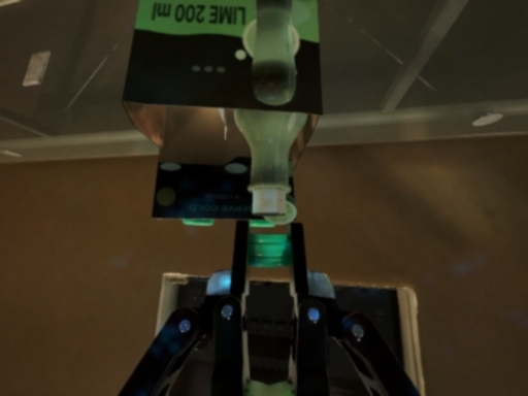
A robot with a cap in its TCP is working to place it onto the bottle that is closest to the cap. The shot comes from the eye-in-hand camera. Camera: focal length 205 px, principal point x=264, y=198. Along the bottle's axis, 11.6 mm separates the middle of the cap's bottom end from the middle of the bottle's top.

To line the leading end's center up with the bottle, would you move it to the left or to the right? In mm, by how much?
0.4 mm left

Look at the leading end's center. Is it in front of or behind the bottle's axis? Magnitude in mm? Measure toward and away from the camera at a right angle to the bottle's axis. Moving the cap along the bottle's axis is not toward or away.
Can't tell exactly from this view: probably between 18.0 mm in front and 3.0 mm behind. I'd look again from closer, or from another side.
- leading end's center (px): x=269, y=234
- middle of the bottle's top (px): x=268, y=214
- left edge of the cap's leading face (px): x=246, y=234
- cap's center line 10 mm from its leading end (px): x=269, y=252
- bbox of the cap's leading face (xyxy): [247, 233, 291, 234]
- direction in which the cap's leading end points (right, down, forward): [0.01, -0.98, 0.19]
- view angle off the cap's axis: 89°
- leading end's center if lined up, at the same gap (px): x=268, y=234
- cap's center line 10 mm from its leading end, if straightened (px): x=268, y=252
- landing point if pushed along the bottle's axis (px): x=269, y=214
